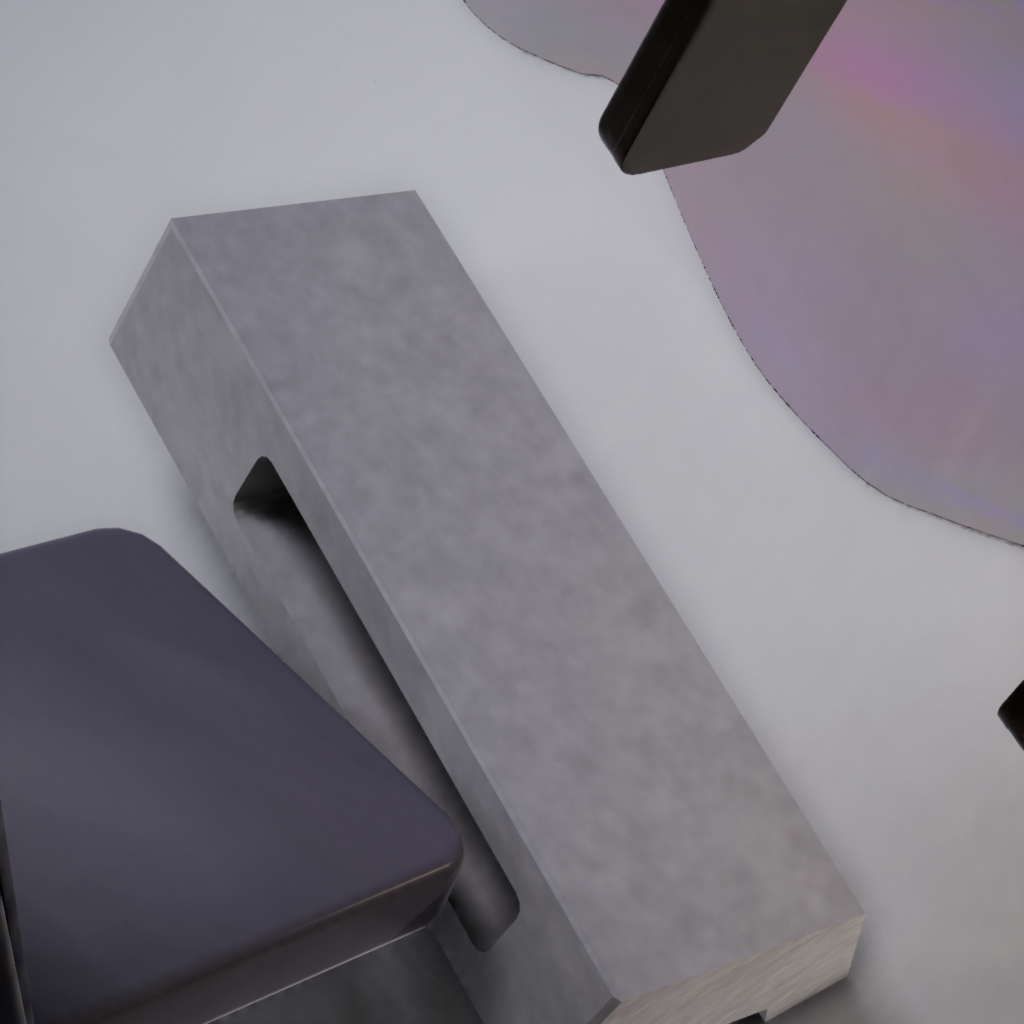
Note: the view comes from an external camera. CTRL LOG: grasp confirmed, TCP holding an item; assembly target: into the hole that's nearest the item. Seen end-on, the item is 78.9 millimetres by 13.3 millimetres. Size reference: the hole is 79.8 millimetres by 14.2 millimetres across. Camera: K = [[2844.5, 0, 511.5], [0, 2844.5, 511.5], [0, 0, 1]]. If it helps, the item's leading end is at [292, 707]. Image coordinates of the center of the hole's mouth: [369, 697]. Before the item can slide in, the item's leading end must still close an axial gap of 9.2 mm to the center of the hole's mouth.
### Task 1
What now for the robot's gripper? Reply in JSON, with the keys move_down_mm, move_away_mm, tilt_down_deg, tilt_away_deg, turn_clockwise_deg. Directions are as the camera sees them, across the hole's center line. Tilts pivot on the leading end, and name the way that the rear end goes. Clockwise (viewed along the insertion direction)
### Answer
{"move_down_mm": 1.4, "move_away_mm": -6.0, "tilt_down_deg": -4, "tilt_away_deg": 8, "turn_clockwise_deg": 16}
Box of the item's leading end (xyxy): [126, 526, 475, 899]
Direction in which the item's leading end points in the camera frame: [0.66, -0.19, 0.73]
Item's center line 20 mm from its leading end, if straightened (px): [174, 736]
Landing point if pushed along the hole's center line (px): [344, 694]
